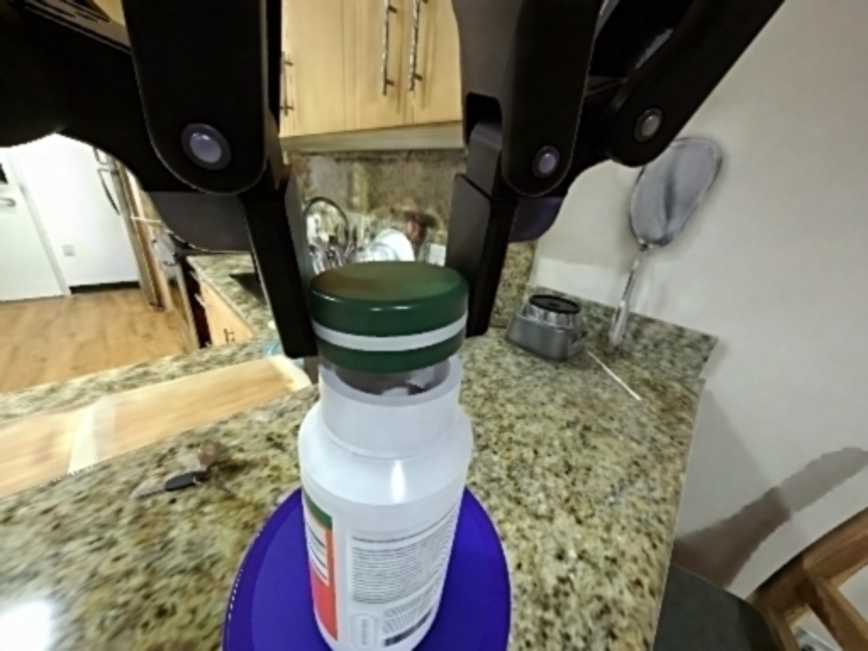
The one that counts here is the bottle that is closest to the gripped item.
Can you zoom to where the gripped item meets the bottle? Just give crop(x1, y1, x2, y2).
crop(300, 210, 560, 470)
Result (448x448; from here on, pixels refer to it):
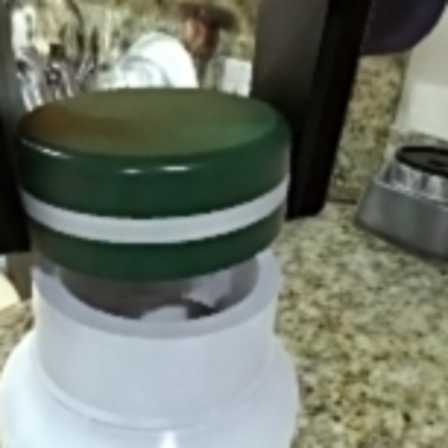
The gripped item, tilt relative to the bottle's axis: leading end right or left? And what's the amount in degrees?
right, 5°
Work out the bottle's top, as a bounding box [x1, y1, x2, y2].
[30, 208, 281, 337]
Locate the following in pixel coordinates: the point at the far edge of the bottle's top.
(163, 207)
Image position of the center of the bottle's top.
(161, 259)
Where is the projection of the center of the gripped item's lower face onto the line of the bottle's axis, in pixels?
(163, 215)
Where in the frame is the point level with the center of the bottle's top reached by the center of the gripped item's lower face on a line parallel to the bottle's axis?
(156, 253)
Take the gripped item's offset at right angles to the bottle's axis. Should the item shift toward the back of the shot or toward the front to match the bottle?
Toward the front
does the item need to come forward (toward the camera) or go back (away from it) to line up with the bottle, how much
forward, 1.7 mm
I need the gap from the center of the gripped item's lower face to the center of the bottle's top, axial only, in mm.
7.6 mm
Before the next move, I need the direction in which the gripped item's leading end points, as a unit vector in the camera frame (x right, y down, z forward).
[-0.02, 0.91, 0.42]
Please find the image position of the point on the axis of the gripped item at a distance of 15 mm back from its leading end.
(155, 114)
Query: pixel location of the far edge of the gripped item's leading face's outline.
(161, 165)
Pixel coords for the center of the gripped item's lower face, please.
(159, 210)
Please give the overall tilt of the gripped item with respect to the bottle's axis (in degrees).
5°
